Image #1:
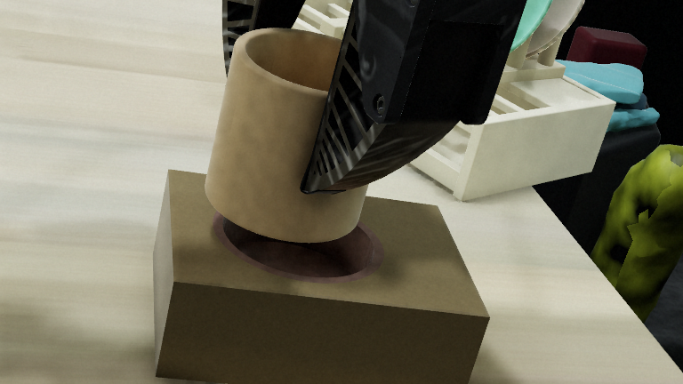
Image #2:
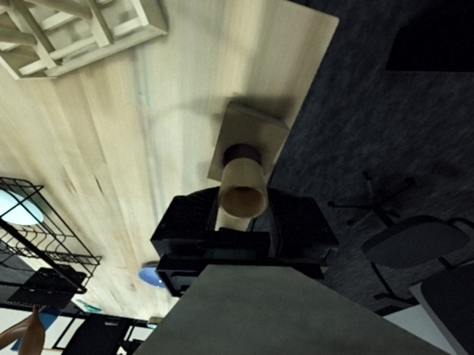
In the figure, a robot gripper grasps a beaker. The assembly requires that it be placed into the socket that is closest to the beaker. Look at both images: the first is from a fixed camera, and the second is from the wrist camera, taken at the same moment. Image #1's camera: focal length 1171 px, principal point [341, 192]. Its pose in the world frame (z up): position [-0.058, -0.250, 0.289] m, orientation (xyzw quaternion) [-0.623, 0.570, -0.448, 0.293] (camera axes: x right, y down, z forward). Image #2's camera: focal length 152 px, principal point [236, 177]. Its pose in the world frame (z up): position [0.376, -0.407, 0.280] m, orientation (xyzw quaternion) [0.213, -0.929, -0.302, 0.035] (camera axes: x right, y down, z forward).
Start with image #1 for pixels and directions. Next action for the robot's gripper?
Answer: Shift the beaker 9.2 mm to the right and 9.0 mm away from the viewer. Then guide it straight in.
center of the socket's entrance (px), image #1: [299, 235]
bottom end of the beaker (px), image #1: [282, 201]
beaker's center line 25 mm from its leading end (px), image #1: [296, 141]
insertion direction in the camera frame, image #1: [-0.22, 0.88, 0.43]
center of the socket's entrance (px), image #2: [241, 161]
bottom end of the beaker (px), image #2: [243, 175]
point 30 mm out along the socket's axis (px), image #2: [240, 173]
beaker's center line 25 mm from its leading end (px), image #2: [242, 186]
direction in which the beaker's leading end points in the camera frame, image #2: [0.04, -0.58, 0.81]
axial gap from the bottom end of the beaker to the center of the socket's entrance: 17.0 mm
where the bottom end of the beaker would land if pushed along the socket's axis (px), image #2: [243, 169]
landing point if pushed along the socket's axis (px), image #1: [272, 241]

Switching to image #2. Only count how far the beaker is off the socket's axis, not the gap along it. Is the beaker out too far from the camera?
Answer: Yes
